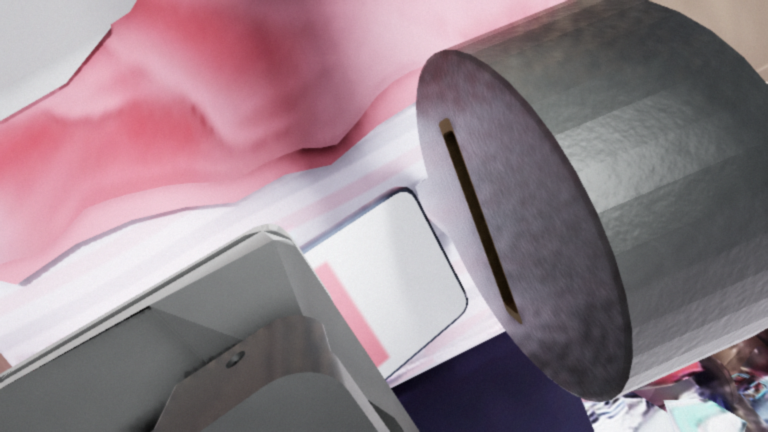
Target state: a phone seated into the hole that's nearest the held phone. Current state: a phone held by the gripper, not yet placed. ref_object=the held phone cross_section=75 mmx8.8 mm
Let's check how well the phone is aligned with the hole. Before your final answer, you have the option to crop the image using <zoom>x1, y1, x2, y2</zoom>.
<zoom>240, 40, 620, 420</zoom>
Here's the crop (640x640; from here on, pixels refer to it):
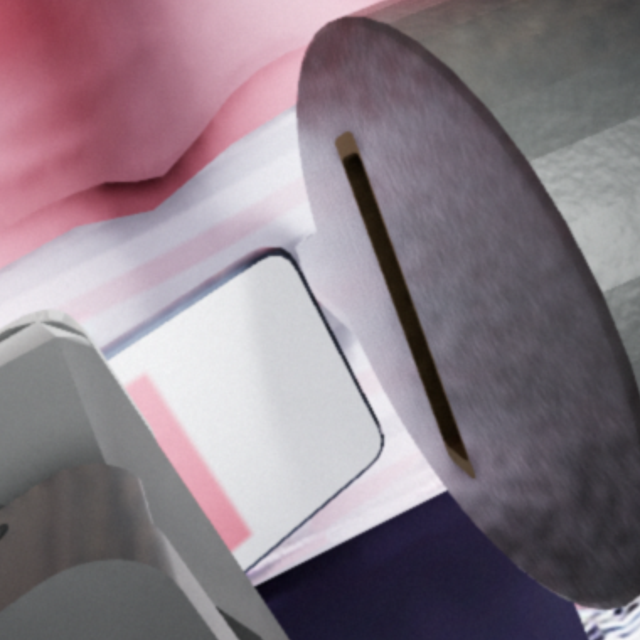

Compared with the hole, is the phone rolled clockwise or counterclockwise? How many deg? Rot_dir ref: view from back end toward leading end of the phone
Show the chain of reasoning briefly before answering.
Across its leading end, its midline runs from x=284, y=246 to x=381, y=435
Matched to the hole, that would run from x=278, y=247 to x=389, y=439
So it's rolled about 7° clockwise
Answer: 7° clockwise

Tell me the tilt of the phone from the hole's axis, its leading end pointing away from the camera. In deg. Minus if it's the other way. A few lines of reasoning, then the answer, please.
If it were straight, the phone would be seen about 81° from end-on
It's seen about 69° from end-on
Its back end leans 81 - 69 = 12° toward the camera, so its leading end points away from the camera
Answer: 12

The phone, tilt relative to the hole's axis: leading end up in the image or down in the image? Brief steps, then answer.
Leading end at x=336, y=347
50 mm back along its center line: x=195, y=452
If it were straight, that would be at x=178, y=413
The difference has a component of 40.6 px down in the image
At about 3.66 px/mm, that's 40.6 / 3.66 = 11.1 mm
Its back end leans asin(11.1 / 50) = 13° that way, so its leading end points up in the image
Answer: up

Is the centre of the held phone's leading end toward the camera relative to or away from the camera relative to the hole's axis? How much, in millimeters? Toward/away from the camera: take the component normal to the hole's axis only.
27.8 mm away

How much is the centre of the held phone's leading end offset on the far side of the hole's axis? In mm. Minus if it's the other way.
27.8
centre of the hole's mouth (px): x=405, y=311
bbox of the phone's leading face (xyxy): [280, 246, 387, 436]
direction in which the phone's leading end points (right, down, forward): [0.80, -0.54, 0.27]
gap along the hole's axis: 14.3 mm
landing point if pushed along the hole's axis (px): x=380, y=328
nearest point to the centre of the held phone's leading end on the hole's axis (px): x=351, y=334
